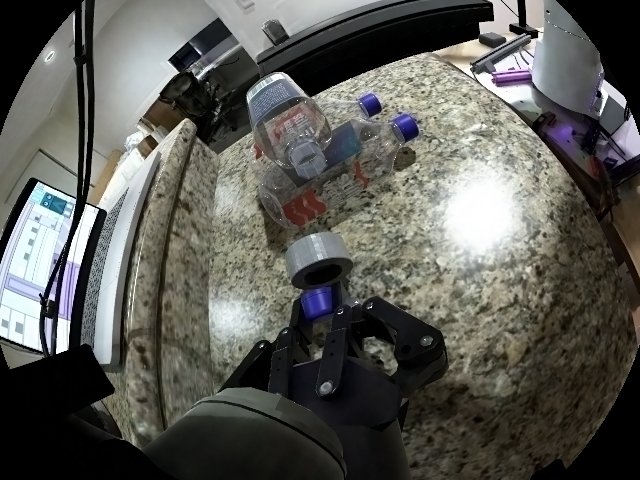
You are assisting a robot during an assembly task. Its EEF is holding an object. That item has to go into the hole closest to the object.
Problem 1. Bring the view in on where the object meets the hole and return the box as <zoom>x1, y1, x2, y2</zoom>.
<zoom>270, 240, 370, 340</zoom>
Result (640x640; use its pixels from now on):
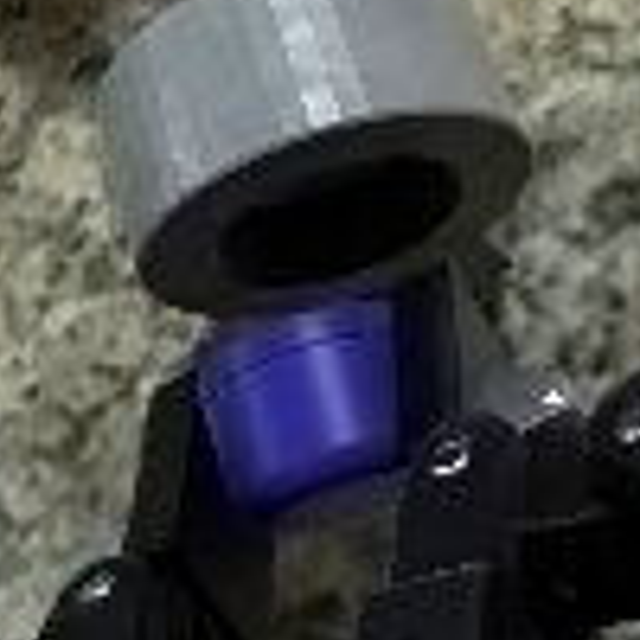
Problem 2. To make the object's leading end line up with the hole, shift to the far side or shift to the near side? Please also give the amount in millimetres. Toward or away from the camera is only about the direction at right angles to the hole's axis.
12.3 mm to the near side
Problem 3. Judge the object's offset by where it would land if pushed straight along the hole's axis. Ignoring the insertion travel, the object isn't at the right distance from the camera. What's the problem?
It's too far from the camera.
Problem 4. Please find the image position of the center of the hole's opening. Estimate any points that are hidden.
[339, 226]
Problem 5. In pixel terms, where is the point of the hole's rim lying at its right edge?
[464, 184]
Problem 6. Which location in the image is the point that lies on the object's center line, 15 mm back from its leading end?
[343, 461]
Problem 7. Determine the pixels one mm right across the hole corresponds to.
8.2
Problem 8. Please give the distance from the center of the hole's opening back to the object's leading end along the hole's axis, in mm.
10.1
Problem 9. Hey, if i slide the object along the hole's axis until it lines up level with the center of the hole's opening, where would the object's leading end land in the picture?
[286, 283]
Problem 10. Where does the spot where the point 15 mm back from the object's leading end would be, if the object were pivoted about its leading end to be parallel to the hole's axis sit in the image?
[343, 461]
